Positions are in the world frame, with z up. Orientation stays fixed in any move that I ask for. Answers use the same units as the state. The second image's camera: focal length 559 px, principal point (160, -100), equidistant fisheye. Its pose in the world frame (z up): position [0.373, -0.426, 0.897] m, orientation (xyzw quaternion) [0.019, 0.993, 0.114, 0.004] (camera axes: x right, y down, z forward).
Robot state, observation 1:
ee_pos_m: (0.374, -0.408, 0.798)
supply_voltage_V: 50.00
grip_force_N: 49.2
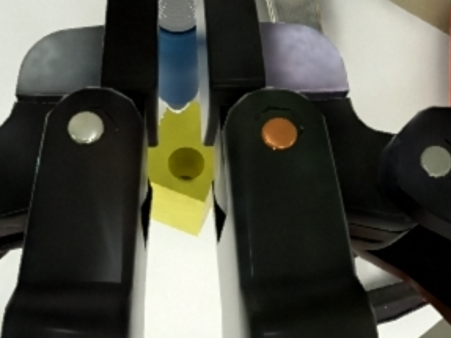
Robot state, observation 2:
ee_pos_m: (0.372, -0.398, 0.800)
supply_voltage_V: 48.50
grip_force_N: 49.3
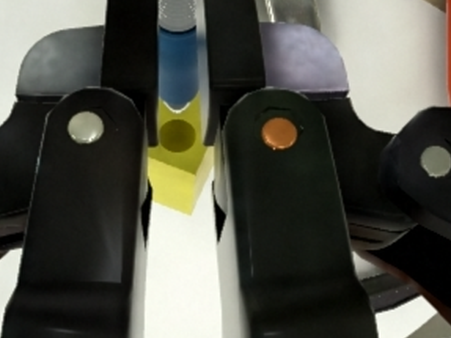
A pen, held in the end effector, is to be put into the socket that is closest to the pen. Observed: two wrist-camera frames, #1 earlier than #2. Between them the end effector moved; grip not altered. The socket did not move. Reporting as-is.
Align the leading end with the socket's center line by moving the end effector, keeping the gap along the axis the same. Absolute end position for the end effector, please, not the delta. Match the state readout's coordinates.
(0.372, -0.399, 0.798)
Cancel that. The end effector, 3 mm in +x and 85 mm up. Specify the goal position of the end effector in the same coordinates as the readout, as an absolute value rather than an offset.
(0.375, -0.398, 0.885)
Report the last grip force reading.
49.3 N
